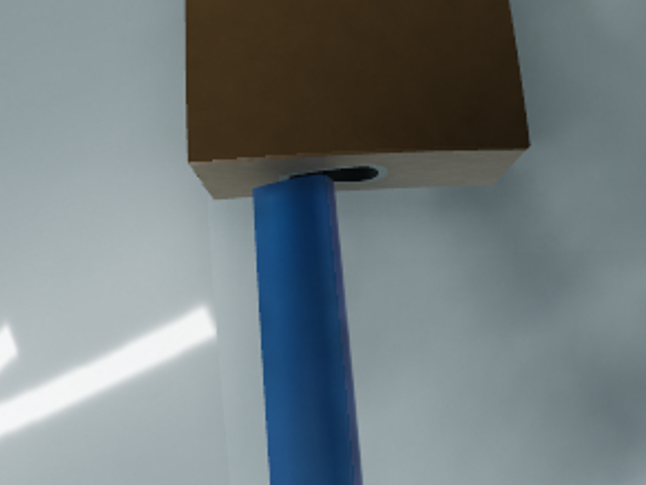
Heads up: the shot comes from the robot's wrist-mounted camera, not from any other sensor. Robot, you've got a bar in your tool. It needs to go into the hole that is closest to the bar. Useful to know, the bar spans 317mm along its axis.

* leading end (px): (293,188)
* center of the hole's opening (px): (333,175)
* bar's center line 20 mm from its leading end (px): (302,304)
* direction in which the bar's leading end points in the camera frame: [-0.08, -0.96, 0.27]
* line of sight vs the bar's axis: 60.5°
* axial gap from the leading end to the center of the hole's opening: 3.1 mm
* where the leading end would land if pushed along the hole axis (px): (292,169)

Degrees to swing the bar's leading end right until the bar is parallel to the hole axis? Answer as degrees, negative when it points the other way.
+1.4

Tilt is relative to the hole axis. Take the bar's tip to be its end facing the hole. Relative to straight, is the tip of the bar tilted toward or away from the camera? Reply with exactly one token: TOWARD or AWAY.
AWAY

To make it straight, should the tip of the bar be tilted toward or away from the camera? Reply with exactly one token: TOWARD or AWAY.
TOWARD

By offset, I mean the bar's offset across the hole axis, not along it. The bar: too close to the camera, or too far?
Too close

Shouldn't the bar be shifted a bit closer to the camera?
No

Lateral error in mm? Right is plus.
-6.7 mm

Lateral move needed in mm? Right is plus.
6.7 mm
